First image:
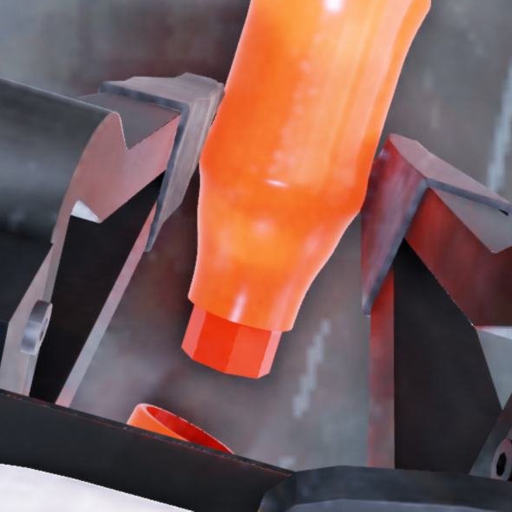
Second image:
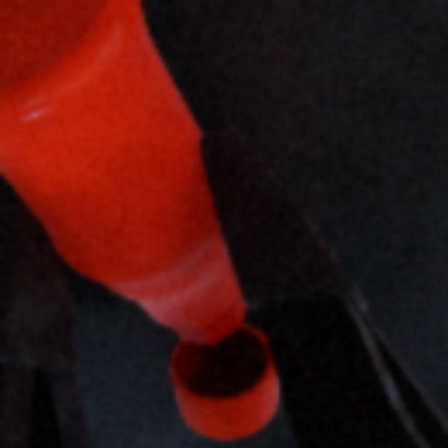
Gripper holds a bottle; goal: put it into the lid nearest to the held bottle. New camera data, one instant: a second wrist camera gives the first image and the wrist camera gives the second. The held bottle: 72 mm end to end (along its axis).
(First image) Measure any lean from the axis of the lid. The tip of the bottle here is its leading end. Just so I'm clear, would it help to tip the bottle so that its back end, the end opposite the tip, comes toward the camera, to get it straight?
No
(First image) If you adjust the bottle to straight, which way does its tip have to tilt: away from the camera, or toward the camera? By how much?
Toward the camera, 12 degrees
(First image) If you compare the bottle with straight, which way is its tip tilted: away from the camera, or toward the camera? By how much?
Away from the camera, 12 degrees
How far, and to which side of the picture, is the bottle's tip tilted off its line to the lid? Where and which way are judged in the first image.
12° to the right
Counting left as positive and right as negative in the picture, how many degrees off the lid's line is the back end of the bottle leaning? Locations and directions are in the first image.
12°
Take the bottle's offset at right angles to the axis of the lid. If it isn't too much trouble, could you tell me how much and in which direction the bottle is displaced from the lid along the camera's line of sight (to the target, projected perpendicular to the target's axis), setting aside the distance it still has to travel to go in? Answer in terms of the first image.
1.3 mm away from the camera
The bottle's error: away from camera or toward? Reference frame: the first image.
Away from the camera.
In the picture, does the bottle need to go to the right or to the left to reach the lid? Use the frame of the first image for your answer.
It needs to go to the right.
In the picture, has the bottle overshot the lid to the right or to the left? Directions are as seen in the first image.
It has overshot to the left.
